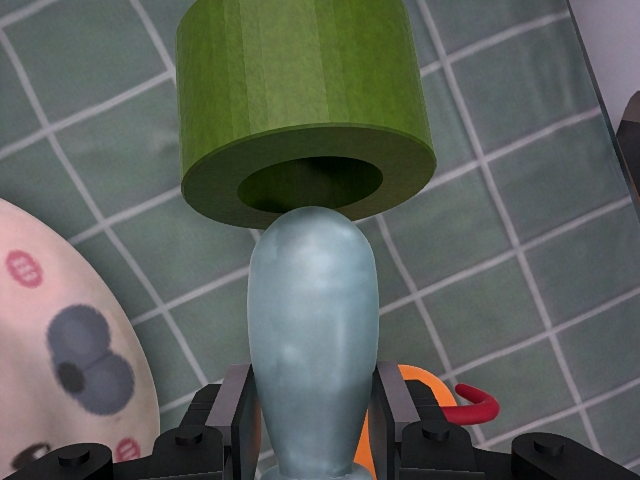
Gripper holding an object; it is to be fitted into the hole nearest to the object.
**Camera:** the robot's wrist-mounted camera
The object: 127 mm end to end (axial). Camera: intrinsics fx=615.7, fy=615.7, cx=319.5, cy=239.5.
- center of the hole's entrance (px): (310, 187)
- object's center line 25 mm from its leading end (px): (313, 309)
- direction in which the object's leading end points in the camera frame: [-0.02, -0.99, 0.10]
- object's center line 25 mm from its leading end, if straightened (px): (323, 306)
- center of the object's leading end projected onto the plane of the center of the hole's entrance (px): (310, 191)

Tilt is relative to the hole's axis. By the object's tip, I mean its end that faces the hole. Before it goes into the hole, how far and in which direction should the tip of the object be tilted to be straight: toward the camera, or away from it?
12° away from the camera

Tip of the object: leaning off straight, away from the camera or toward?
Toward

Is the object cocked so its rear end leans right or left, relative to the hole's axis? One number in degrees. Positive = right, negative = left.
-6
